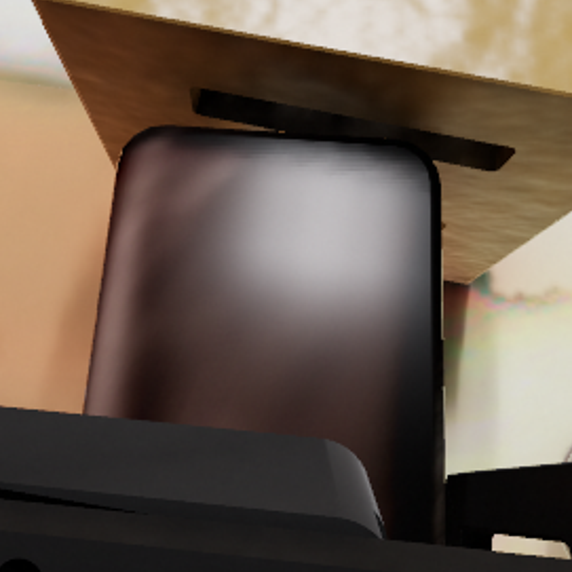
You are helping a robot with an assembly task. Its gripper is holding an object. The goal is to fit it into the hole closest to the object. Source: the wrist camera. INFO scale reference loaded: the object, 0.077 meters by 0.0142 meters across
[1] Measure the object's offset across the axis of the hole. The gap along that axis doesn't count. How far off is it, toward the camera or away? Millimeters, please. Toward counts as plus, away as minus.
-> +2.2 mm
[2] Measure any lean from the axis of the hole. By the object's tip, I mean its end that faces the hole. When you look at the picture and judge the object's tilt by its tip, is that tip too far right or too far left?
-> The tip is too far left.
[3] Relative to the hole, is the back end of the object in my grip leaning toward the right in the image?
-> Yes
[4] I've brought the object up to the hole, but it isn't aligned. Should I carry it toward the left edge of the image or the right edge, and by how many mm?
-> The right edge, 16.0 mm
